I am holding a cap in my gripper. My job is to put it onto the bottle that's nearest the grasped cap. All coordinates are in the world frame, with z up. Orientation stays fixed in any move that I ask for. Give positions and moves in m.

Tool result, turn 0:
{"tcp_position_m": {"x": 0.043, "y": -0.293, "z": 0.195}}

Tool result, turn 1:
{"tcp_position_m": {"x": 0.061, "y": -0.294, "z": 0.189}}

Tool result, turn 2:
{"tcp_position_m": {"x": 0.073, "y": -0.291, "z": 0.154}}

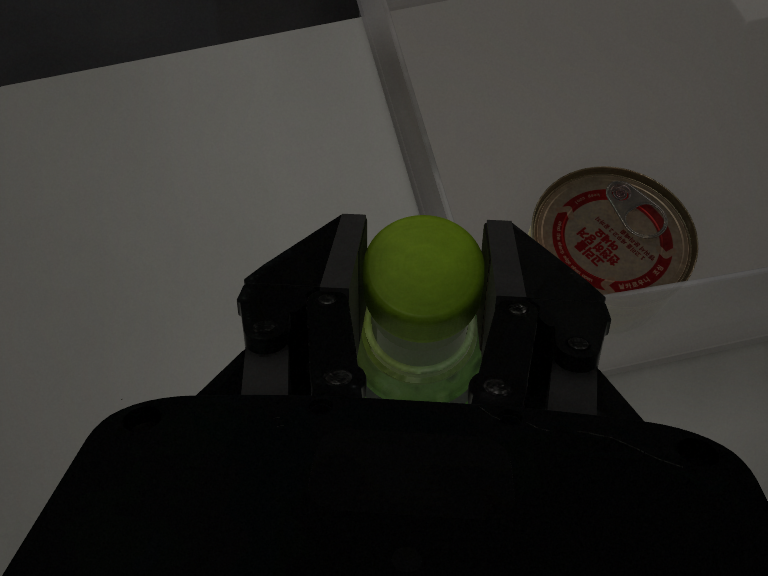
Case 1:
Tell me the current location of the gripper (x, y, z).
{"x": 0.073, "y": -0.291, "z": 0.154}
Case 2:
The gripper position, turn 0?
{"x": 0.043, "y": -0.293, "z": 0.195}
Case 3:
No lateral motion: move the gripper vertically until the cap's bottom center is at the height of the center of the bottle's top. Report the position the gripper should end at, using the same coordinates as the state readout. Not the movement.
{"x": 0.073, "y": -0.291, "z": 0.152}
